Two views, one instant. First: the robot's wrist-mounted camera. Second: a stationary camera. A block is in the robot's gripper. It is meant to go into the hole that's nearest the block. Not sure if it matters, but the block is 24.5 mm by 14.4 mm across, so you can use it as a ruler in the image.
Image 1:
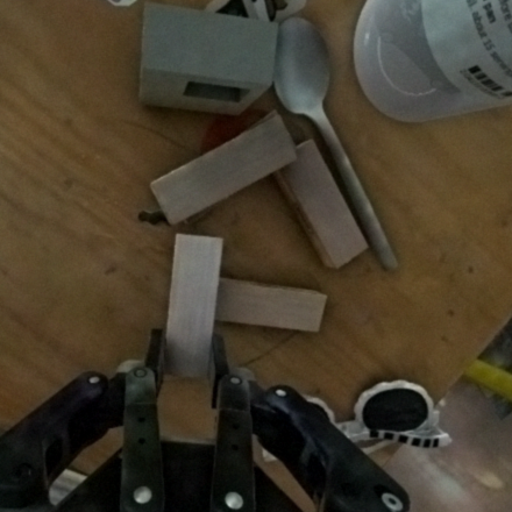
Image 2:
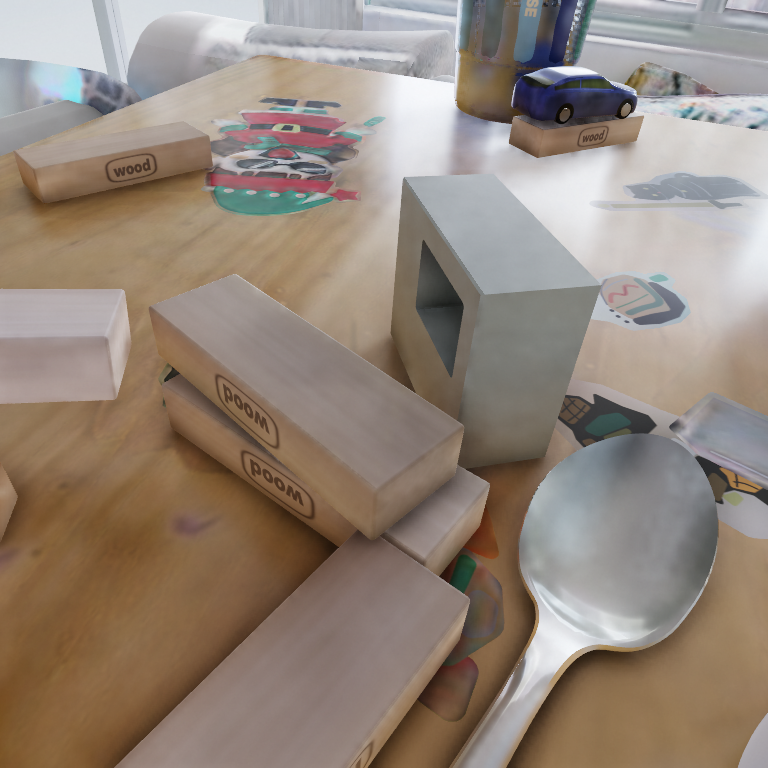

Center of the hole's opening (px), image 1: (215, 92)
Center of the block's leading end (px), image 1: (199, 236)
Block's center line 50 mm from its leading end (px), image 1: (189, 327)
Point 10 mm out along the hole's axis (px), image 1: (213, 114)
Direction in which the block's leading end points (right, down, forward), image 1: [0.10, -0.99, -0.12]
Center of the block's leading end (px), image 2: (121, 341)
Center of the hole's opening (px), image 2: (436, 306)
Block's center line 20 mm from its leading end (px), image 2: (16, 343)
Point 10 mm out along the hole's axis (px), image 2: (395, 310)
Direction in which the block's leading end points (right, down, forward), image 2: [0.97, -0.03, 0.23]
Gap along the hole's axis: 69.7 mm
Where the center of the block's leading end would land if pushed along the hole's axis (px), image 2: (433, 314)
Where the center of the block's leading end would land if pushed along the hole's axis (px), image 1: (211, 94)
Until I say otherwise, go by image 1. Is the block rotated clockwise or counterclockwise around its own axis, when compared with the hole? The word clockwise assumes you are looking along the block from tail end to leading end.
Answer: Counterclockwise
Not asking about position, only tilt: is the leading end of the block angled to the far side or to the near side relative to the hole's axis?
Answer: Far side
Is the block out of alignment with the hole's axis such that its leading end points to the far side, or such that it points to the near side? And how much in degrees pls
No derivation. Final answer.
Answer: Far side, 4.3 degrees
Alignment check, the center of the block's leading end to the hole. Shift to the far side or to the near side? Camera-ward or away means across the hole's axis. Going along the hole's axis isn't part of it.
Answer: Near side
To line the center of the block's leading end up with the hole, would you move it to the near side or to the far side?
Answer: Near side
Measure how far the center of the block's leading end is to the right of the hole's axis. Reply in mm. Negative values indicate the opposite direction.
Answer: -2.0
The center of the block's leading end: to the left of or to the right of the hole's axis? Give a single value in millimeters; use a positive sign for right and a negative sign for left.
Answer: -2.0
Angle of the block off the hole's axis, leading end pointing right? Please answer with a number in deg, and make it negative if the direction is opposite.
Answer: 1.3
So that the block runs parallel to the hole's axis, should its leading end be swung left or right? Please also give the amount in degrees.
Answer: Left, 1.3 degrees
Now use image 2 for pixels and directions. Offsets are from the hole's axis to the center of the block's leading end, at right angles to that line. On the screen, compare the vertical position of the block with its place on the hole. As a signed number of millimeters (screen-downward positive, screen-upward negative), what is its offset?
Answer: +1.8 mm
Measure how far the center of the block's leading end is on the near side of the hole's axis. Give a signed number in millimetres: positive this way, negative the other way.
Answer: -2.9
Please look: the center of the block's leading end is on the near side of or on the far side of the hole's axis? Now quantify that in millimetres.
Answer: Far side, 2.9 mm
